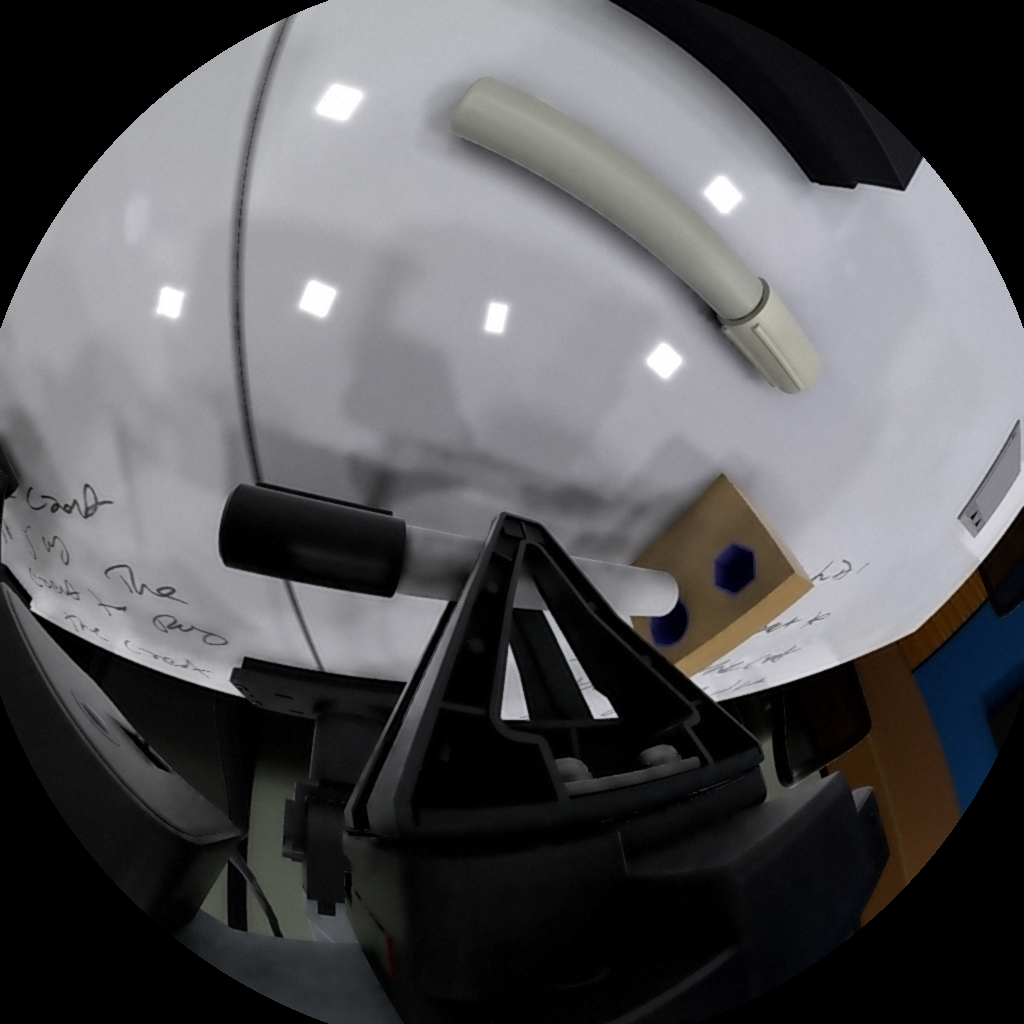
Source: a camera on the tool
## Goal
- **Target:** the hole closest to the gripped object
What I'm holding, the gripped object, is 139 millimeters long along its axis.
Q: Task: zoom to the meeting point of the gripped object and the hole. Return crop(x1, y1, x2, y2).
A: crop(560, 480, 740, 660)
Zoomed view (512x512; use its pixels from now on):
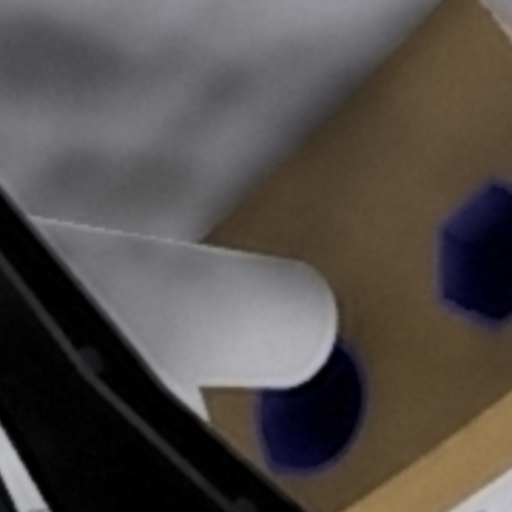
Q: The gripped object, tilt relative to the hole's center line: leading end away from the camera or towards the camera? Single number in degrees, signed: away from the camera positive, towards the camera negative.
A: 2
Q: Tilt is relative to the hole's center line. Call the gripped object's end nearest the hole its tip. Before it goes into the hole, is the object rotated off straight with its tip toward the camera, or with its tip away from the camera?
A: It's rotated with its tip away from the camera.
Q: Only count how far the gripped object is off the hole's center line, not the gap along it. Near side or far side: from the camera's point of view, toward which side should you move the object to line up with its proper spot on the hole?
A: Far side
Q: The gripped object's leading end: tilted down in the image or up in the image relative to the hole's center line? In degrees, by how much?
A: 7 degrees up
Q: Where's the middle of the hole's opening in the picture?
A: (307, 406)
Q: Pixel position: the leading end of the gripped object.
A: (292, 324)
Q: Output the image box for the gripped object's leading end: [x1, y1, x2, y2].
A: [245, 262, 342, 387]
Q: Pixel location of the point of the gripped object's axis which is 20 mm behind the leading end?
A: (190, 314)
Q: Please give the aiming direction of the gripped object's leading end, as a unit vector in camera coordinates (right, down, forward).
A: [0.87, 0.20, 0.45]
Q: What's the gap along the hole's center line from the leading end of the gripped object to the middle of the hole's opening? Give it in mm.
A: 12.6 mm
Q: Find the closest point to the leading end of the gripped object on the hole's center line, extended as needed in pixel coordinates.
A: (252, 394)
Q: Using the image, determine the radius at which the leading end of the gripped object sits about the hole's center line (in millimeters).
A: 10.9
